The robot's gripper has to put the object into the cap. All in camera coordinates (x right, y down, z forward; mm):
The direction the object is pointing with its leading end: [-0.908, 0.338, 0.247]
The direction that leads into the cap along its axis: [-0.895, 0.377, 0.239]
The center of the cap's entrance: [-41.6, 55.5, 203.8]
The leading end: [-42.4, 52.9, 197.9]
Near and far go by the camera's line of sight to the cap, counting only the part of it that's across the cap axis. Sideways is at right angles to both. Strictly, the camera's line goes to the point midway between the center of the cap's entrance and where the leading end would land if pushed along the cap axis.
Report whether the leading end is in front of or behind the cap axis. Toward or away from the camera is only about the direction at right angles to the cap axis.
in front

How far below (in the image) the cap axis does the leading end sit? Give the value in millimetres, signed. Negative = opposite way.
-1.6

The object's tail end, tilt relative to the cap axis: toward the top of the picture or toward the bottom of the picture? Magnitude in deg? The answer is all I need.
down, 2 degrees
